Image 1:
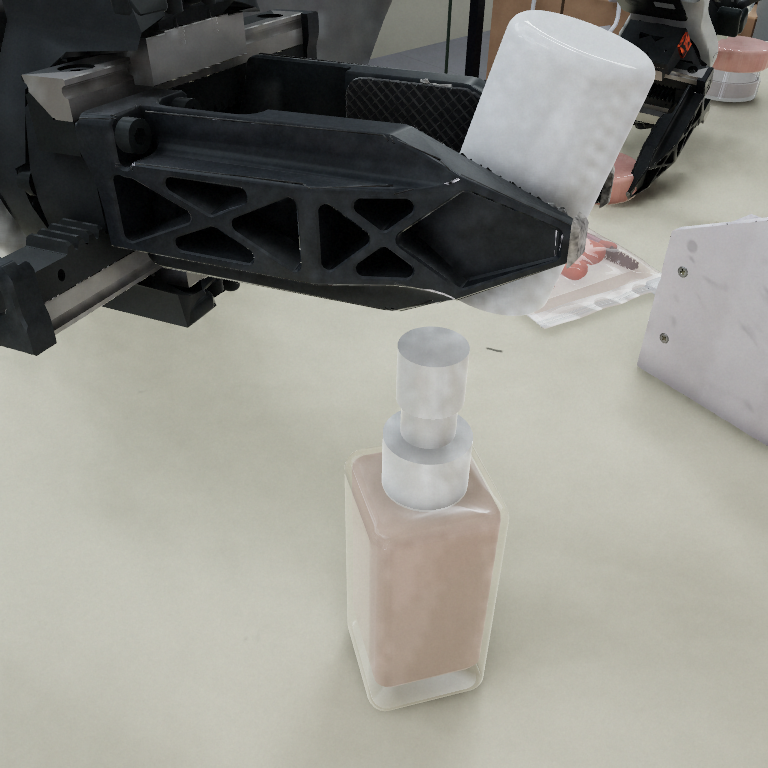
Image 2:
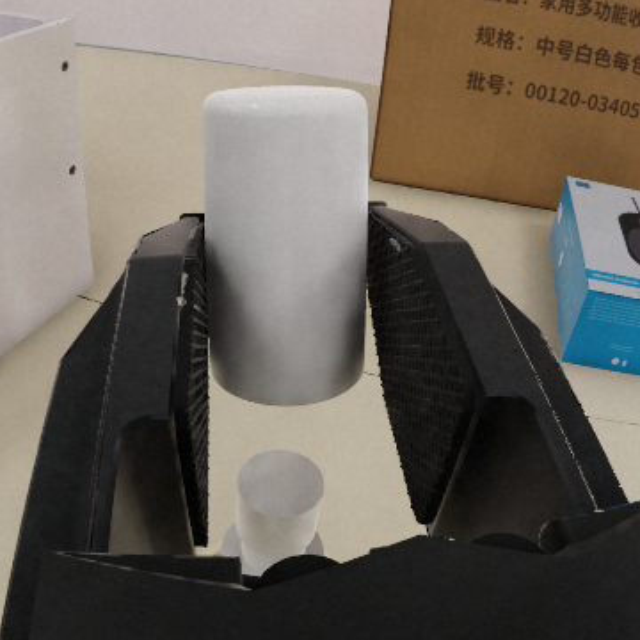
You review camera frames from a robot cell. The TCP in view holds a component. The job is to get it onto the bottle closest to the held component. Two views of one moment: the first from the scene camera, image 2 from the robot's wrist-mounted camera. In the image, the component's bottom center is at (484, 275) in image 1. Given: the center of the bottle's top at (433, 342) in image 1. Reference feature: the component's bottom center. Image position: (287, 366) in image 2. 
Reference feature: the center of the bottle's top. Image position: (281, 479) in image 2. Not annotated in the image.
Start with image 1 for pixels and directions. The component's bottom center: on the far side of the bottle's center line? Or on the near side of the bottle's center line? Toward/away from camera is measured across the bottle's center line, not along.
Near side

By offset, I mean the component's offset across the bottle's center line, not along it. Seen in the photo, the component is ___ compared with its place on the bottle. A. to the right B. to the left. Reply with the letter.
A

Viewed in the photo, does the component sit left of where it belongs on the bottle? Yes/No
No

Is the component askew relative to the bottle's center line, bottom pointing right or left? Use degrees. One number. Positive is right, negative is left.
-15

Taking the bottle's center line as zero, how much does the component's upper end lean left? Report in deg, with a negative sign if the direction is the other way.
-15

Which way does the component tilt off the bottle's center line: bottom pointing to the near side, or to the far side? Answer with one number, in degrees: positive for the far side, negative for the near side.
+1
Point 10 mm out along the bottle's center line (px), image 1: (436, 299)
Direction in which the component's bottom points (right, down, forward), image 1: [-0.27, 0.73, 0.62]
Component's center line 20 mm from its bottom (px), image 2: (286, 246)
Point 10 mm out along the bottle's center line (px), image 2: (285, 441)
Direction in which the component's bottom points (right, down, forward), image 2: [0.02, 0.98, 0.22]
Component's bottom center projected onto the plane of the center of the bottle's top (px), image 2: (280, 438)
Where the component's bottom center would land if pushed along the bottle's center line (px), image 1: (476, 355)
